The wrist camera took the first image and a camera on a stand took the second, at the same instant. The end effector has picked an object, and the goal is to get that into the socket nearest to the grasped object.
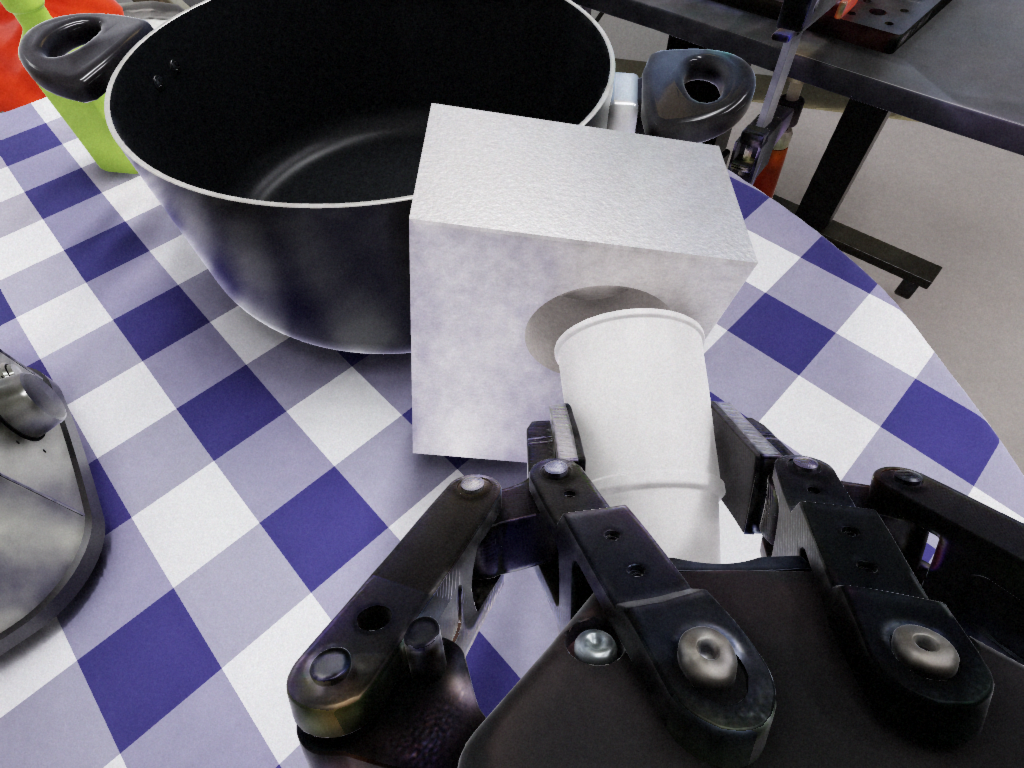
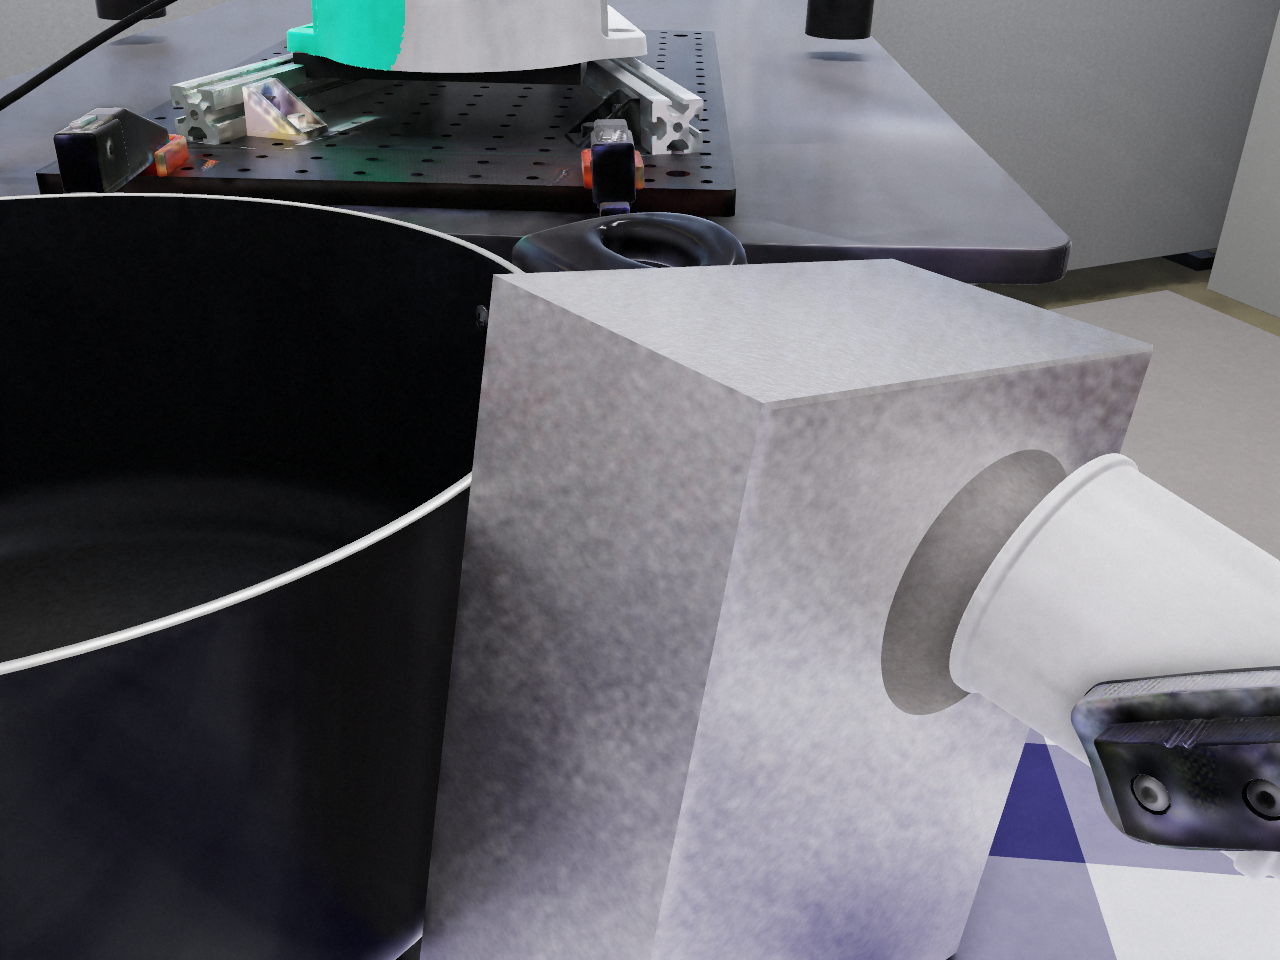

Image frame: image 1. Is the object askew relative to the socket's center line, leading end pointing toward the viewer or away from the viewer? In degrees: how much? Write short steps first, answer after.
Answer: If it were straight, the object would be seen about 52° from end-on
It's seen about 62° from end-on
Its back end leans 62 - 52 = 10° away from the viewer, so its leading end points toward the viewer
Final answer: toward, 10 degrees

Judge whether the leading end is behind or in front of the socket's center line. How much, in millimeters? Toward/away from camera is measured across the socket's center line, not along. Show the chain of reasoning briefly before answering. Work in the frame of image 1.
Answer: Image 1: leading end at (627, 345), socket at (599, 336)
Image 2: leading end at (1041, 571), socket at (981, 585)
Let g be the gap along the axis, d the offset away from image 1's camera, and s the offset to the right in image 1
s ≈ 8.4 mm
In image 1 it looks 3.7 mm out along the axis: 0.78 g + 0.63 d - 0.02 s = 3.7
In image 2 it looks -6.3 mm across the axis (down is positive): 0.69 d - 0.73 s = -6.3
Solving: g = 5.2 mm, d = -0.2 mm
Final answer: in front, 0.2 mm
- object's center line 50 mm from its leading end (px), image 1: (647, 505)
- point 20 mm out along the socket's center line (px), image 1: (604, 388)
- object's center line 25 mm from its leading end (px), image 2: (1182, 665)
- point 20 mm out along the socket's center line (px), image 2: (1093, 644)
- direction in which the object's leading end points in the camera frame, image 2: [-0.66, -0.51, 0.55]
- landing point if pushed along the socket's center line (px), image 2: (1013, 558)
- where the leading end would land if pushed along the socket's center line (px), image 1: (626, 333)

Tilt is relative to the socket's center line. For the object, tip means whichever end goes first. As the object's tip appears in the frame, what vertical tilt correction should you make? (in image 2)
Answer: Tip tilted down
